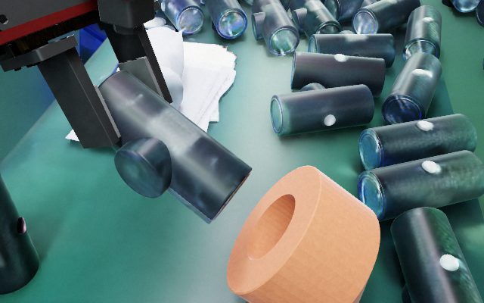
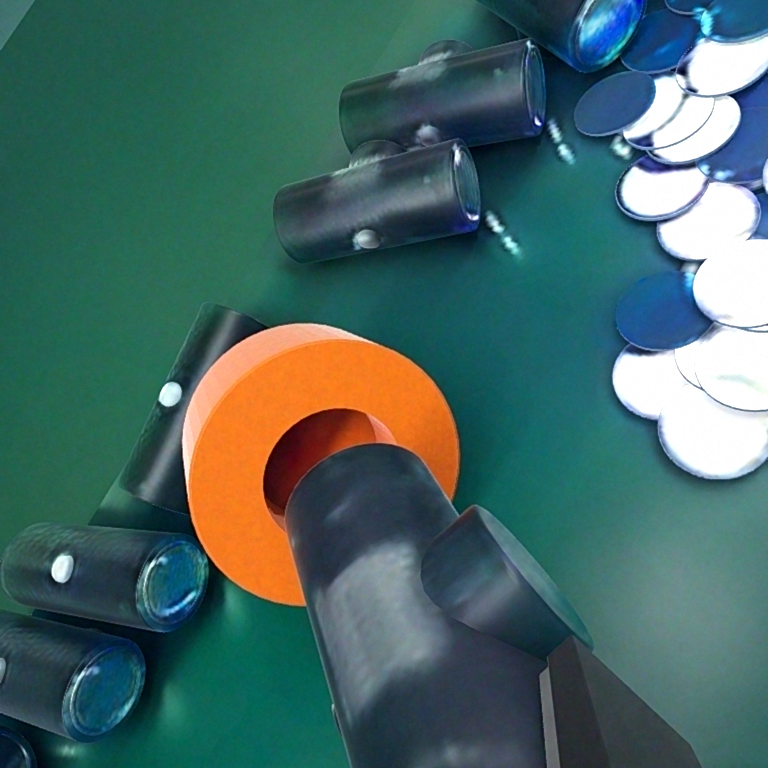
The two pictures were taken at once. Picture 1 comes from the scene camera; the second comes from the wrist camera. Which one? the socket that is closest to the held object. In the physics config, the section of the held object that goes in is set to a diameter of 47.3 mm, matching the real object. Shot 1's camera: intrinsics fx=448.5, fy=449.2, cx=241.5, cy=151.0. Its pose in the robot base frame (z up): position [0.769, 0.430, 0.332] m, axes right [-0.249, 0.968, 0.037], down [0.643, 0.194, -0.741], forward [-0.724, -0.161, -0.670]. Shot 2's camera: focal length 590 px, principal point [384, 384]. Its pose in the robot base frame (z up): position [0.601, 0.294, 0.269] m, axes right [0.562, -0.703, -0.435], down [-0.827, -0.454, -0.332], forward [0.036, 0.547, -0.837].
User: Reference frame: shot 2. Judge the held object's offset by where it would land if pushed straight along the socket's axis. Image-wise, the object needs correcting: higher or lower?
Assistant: Lower
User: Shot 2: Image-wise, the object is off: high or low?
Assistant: High
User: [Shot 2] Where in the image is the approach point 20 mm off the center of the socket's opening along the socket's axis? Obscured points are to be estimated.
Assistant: [351, 498]
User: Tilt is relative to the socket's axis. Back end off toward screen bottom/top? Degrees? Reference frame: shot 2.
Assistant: Toward screen bottom, 17°
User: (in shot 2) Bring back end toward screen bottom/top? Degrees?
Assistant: Toward screen top, 17°
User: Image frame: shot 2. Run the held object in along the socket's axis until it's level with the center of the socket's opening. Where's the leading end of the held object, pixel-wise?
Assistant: [329, 465]
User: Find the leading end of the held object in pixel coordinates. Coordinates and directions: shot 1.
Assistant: [232, 197]
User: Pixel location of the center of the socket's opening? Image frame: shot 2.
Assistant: [335, 478]
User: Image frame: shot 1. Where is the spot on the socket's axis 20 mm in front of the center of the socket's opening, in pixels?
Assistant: [247, 210]
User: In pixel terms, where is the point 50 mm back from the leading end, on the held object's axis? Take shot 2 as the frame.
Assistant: [421, 639]
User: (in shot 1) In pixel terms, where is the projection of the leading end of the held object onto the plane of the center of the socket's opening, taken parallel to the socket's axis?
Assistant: [273, 226]
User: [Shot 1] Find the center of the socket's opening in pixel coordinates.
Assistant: [270, 226]
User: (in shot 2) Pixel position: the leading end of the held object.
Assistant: [360, 504]
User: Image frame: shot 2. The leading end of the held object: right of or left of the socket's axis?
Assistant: left
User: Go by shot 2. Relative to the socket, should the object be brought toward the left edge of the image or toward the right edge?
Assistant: It should be brought toward the right edge.
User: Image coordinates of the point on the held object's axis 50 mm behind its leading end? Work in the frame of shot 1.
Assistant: [173, 151]
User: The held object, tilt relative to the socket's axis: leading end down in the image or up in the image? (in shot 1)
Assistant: down
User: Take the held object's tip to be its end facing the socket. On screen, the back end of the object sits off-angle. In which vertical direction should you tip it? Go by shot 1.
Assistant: Down
